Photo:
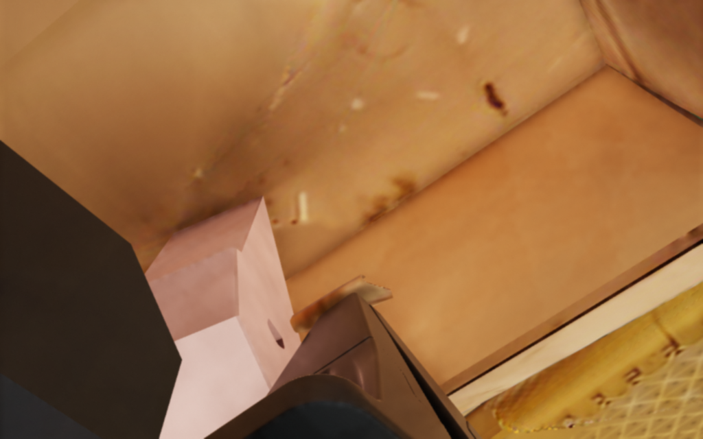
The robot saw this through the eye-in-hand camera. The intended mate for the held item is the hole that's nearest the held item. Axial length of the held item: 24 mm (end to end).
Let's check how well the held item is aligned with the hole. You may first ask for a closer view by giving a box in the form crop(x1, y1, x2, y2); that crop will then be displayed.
crop(210, 240, 390, 420)
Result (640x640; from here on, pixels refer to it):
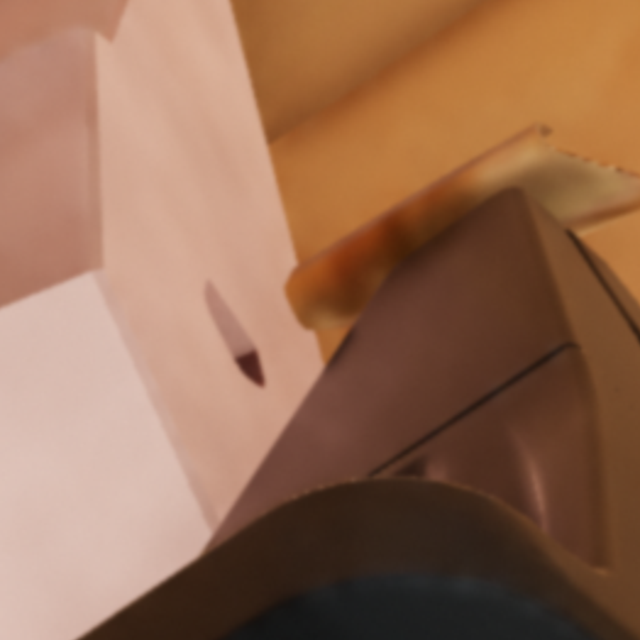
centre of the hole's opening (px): [235, 339]
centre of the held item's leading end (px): [293, 302]
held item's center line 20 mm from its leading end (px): [578, 183]
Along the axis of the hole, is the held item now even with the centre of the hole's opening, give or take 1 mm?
no
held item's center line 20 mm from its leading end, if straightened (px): [584, 184]
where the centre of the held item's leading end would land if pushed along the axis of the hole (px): [230, 328]
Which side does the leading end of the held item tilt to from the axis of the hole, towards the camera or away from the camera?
away
